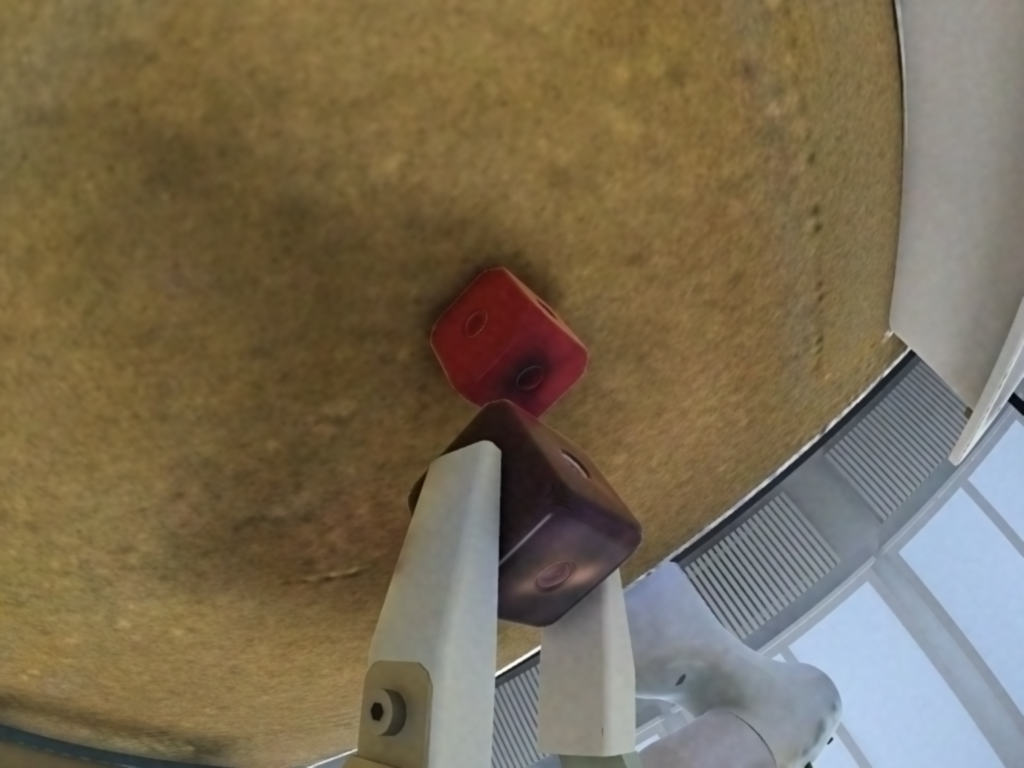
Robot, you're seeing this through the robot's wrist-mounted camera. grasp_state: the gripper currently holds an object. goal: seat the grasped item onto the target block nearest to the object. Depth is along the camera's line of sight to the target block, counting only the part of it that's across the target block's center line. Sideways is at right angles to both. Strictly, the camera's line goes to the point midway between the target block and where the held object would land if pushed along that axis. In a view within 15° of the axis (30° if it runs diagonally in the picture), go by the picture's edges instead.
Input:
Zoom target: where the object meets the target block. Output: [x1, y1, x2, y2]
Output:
[270, 130, 770, 630]
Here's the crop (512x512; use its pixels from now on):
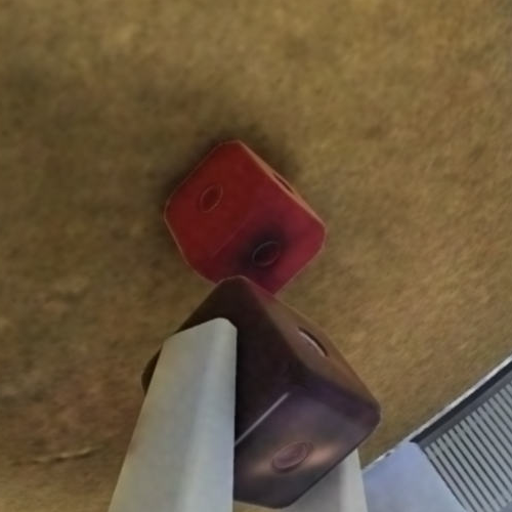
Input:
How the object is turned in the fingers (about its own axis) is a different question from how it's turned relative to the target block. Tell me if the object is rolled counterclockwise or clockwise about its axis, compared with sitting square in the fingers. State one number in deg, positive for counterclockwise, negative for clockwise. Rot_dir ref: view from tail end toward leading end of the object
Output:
1
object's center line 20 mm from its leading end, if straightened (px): (264, 410)
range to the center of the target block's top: 15.3 cm
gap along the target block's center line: 23.5 mm
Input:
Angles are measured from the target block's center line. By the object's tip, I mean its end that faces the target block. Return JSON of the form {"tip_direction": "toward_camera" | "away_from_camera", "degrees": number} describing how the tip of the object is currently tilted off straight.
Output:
{"tip_direction": "away_from_camera", "degrees": 8}
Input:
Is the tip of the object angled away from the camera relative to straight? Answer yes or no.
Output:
yes
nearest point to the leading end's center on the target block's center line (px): (307, 312)
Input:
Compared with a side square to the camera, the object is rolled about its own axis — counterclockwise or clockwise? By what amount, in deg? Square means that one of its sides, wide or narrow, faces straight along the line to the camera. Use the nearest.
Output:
25 degrees counterclockwise
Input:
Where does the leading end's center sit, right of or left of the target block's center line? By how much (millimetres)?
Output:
20.9 mm left
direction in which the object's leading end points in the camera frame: [-0.37, -0.52, 0.77]
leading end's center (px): (230, 347)
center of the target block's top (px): (268, 255)
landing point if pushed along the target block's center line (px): (198, 286)
